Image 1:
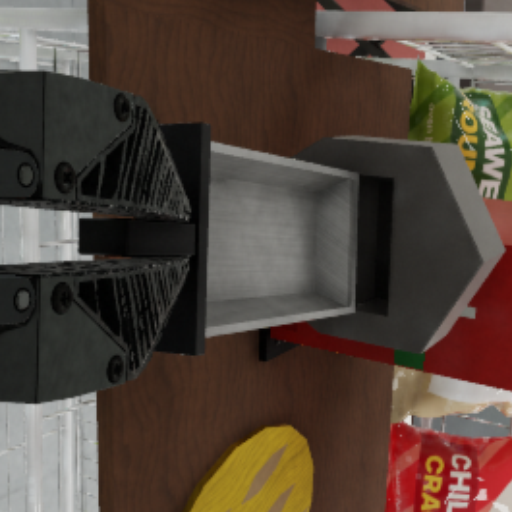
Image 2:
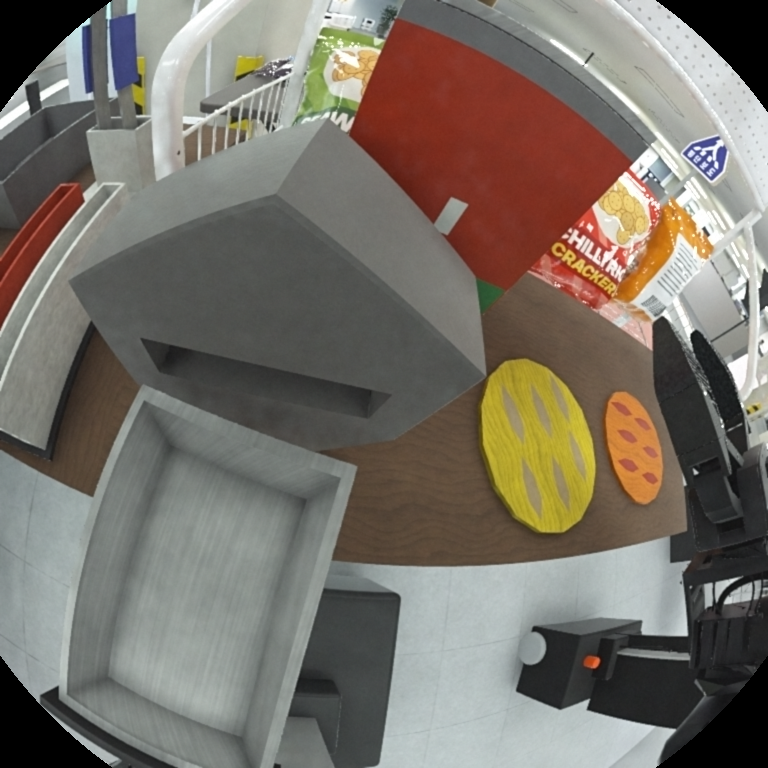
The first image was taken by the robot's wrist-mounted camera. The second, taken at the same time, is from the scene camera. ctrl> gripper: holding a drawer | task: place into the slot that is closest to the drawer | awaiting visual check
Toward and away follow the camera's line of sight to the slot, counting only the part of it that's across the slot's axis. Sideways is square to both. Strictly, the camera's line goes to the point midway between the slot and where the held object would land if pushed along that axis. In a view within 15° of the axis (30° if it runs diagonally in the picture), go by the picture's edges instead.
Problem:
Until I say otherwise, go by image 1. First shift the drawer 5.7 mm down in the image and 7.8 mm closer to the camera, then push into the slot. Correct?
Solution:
No. Tilt the drawer's back end 9° down in the image and 4° farther from the camera, pivoting on its leading end. Twist it 6° clockwise, as seen from its back end. Then make that move, and push it straight in.
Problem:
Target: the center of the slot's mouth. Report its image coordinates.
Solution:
(371, 245)
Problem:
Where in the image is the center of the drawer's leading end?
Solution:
(339, 242)
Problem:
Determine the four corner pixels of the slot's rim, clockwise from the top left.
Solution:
(354, 173), (393, 178), (387, 316), (350, 309)
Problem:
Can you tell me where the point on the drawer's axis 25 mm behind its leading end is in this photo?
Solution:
(307, 241)
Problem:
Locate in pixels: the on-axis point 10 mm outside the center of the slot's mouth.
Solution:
(360, 249)
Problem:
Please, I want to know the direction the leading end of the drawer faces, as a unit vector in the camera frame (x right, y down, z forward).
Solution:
[0.38, 0.00, 0.92]
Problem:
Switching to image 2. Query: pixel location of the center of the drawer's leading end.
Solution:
(244, 434)
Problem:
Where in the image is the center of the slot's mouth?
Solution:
(260, 382)
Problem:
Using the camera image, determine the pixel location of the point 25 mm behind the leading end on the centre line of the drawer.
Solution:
(211, 523)
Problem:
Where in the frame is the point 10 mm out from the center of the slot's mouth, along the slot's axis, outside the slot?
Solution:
(251, 420)
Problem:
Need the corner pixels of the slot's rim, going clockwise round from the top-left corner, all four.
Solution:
(139, 337), (392, 394), (368, 418), (159, 372)
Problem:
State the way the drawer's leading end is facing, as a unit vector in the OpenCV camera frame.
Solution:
[0.24, -0.85, 0.48]
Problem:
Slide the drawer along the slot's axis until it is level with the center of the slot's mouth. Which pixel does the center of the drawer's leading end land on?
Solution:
(253, 394)
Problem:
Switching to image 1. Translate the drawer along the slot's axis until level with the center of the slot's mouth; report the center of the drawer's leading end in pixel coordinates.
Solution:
(352, 238)
